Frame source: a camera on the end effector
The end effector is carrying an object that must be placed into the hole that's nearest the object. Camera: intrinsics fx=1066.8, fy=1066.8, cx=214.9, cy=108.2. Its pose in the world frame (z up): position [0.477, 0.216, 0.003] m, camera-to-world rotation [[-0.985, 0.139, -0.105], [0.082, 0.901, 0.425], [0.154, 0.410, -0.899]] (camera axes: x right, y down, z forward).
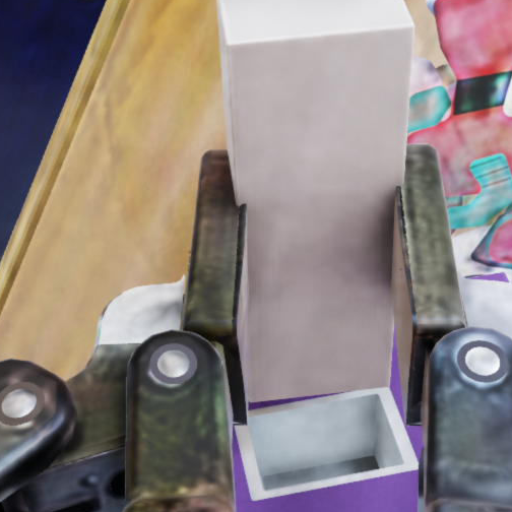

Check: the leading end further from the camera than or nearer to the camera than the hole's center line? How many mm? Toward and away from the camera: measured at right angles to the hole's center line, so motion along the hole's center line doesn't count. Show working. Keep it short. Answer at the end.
Leading end at (312, 361), hole at (323, 440)
Gap along the axis ≈ 14.6 mm
Pushed straight in, it lands at (312, 412)
Its miss has a component of 27.2 px further from the camera
Scale that way ≈ 4.6 px/mm
Offset = 27.2 / 4.6 = 5.9 mm
=> further, 5.9 mm
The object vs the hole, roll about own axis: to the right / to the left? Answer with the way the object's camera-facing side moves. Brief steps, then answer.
Across its leading end, its midline runs from (243, 369) to (381, 353)
Matched to the hole, that would run from (244, 373) to (379, 349)
So it's rolled about 5° to the left
=> left
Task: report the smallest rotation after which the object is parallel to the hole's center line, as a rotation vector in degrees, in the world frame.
[1, 0, 0]
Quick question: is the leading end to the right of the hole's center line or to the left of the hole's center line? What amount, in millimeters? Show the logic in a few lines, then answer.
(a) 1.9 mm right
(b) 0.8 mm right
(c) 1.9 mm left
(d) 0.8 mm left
Leading end at (312, 361), hole at (323, 440)
Gap along the axis ≈ 14.6 mm
Pushed straight in, it lands at (312, 412)
Its miss has a component of 10.6 px to the left
Scale that way ≈ 5.49 px/mm
Offset = 10.6 / 5.49 = 1.9 mm
=> c
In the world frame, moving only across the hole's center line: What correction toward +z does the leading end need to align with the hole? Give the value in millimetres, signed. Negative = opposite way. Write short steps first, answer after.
Move to the right ≈ 1.9 mm, along [-0.97, 0.04, 0.24]
Move further from the camera ≈ -5.9 mm, along [-0.25, -0.20, -0.95]
z: 1.9 × 0.24 + -5.9 × -0.95 = 6.1 mm
=> 6.1
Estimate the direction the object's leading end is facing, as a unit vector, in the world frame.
[-0.01, 0.97, -0.23]
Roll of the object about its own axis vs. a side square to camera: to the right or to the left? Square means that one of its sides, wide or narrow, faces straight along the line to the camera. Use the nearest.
right
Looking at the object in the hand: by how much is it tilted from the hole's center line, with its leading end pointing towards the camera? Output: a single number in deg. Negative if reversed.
-1
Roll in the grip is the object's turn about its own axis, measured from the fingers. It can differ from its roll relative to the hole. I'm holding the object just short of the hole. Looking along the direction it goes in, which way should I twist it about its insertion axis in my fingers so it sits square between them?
Clockwise
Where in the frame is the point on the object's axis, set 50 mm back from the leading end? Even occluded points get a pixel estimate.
(312, 146)
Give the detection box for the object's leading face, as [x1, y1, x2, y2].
[239, 321, 390, 403]
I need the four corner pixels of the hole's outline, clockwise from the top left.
(245, 417), (378, 393), (404, 464), (263, 491)
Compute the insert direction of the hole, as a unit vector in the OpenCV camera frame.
[0.06, 0.79, 0.60]
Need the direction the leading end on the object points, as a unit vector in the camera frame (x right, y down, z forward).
[0.06, 0.78, 0.62]
